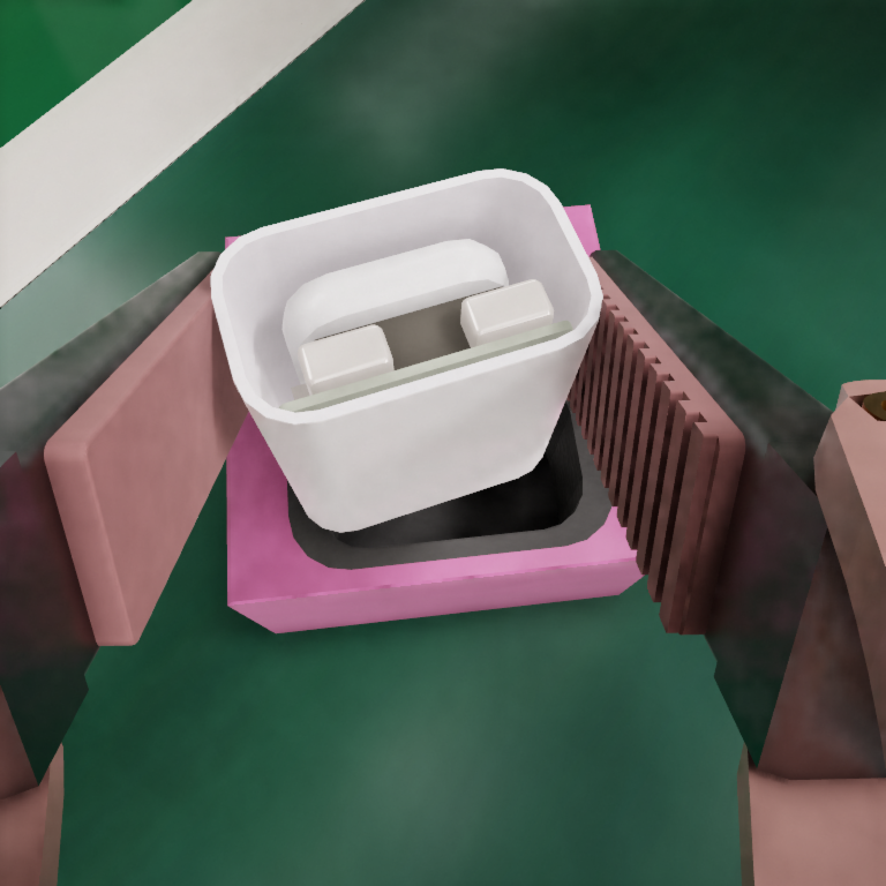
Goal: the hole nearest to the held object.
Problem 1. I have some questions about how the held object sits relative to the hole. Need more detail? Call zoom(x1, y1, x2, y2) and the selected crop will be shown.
zoom(160, 140, 710, 690)
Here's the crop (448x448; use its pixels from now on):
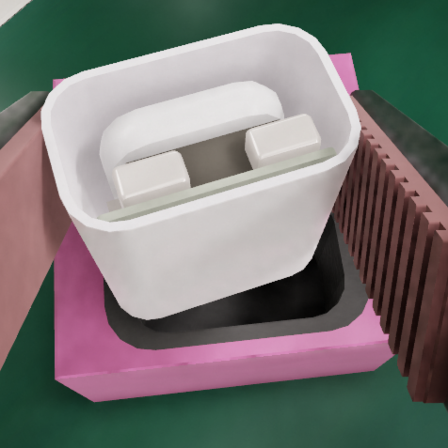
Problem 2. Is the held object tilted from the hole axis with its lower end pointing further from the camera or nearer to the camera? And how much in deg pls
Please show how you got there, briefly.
If it were straight, the held object would be seen about 22° from end-on
It's seen about 23° from end-on
Its top leans 23 - 22 = 1° further from the camera, so its lower end points nearer to the camera
Answer: 1° nearer
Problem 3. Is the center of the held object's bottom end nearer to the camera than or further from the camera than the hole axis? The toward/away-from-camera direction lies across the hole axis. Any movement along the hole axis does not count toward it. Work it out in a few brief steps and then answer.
Lower end at (207, 243), hole at (234, 259)
Gap along the axis ≈ 1.5 mm
Pushed straight in, it lands at (207, 246)
Its miss has a component of 13.8 px further from the camera
Scale that way ≈ 4.35 px/mm
Offset = 13.8 / 4.35 = 3.2 mm
Answer: Further
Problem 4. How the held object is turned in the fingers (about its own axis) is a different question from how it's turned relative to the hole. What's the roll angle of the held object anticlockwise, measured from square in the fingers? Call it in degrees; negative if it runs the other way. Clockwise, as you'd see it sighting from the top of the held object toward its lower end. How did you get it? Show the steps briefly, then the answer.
Across its lower end, its midline runs from (110, 273) to (299, 214)
Square in the fingers, that would run from (106, 244) to (306, 242)
So it's rolled about 18° anticlockwise
Answer: 18
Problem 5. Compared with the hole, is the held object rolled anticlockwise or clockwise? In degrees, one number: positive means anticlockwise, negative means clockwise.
13
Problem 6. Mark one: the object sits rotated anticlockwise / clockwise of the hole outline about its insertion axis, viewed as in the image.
anticlockwise
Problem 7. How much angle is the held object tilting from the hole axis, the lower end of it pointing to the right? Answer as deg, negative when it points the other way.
-1
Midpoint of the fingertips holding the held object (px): (204, 146)
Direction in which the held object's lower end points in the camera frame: [-0.02, 0.39, 0.92]
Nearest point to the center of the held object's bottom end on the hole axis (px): (234, 256)
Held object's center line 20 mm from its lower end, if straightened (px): (203, 203)
